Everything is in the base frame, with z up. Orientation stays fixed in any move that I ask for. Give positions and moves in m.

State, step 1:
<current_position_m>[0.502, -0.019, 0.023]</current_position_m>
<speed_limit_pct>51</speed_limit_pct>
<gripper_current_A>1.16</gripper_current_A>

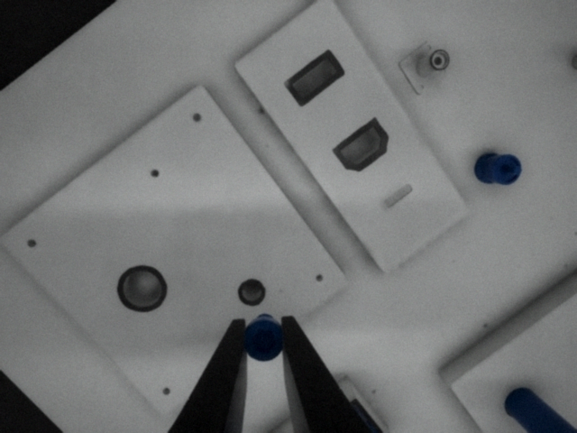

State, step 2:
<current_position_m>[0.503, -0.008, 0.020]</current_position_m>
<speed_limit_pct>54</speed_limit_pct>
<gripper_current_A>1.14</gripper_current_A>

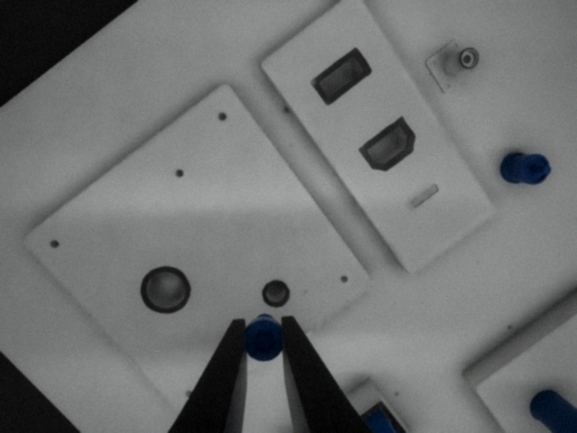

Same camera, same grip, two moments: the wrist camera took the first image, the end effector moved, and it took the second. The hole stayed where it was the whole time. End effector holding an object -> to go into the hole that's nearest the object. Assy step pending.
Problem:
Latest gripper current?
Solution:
1.14 A
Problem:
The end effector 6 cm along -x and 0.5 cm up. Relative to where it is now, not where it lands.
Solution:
[-0.060, 0.000, 0.005]
